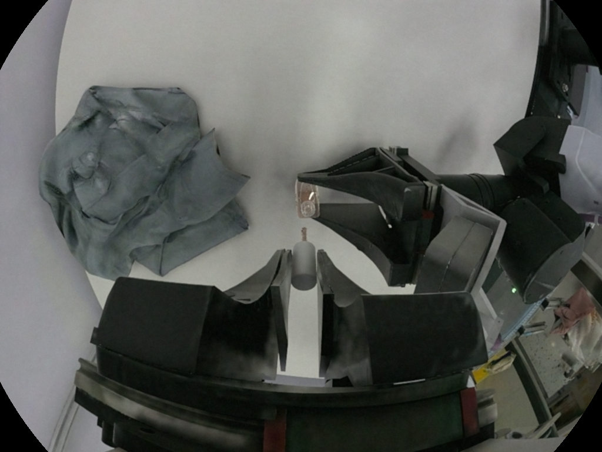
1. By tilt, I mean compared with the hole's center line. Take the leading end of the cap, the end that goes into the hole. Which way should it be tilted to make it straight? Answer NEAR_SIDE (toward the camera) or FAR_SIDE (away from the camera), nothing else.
FAR_SIDE
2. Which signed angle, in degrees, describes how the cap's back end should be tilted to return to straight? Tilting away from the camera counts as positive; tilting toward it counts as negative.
-4°
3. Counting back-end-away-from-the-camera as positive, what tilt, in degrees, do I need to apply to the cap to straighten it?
-4 degrees
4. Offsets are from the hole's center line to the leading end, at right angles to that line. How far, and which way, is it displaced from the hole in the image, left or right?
3.2 mm left
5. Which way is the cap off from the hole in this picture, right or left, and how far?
Left, 3.2 mm
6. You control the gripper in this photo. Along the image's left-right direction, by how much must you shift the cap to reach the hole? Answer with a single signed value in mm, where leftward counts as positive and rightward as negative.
-3.2 mm
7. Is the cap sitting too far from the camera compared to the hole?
Yes
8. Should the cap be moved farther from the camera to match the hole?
No
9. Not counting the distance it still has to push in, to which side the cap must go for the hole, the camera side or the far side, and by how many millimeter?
To the camera side, 4.0 mm.
